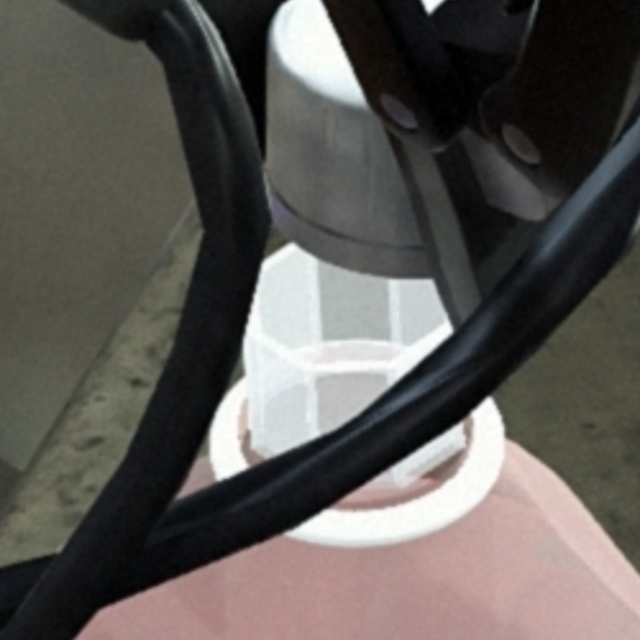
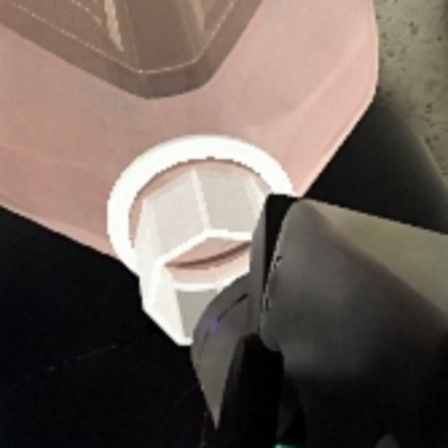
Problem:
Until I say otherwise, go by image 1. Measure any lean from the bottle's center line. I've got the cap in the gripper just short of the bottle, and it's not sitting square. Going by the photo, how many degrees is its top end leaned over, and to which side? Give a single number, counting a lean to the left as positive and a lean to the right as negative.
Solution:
-4°
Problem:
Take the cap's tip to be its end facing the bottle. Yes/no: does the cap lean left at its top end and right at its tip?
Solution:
no
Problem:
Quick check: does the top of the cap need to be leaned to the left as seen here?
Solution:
Yes.
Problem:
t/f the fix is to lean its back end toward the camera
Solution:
true
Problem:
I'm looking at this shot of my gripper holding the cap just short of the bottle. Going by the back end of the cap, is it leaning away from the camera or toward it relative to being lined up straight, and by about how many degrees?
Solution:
Away from the camera, 4°
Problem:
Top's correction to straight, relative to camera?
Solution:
4° toward the camera.
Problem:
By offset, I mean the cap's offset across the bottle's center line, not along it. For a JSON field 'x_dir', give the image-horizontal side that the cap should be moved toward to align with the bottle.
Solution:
left
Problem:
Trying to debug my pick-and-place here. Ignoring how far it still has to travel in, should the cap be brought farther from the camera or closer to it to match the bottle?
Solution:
Closer
